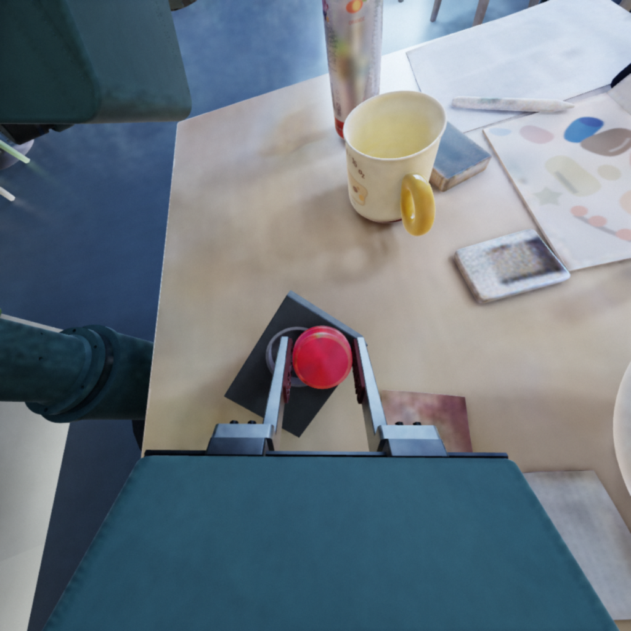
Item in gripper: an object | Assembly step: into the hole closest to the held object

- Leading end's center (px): [321, 353]
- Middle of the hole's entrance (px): [297, 357]
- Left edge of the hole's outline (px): [268, 355]
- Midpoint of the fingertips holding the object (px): [322, 346]
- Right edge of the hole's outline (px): [327, 360]
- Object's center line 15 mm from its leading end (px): [322, 361]
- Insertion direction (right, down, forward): [0.01, -0.24, 0.97]
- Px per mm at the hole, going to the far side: 1.3
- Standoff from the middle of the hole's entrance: 1 mm
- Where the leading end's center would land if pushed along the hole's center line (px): [321, 352]
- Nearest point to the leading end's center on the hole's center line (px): [297, 358]
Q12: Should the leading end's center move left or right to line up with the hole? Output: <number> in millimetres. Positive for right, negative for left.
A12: -17
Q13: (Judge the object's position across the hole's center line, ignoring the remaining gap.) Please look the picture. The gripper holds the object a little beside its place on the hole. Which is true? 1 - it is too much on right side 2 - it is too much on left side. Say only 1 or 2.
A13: 1
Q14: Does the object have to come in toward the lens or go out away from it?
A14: out
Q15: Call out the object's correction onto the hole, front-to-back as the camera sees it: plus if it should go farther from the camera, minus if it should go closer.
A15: +5 mm
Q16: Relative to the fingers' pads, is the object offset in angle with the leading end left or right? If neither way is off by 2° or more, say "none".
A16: none
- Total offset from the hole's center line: 18 mm
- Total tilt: 3°
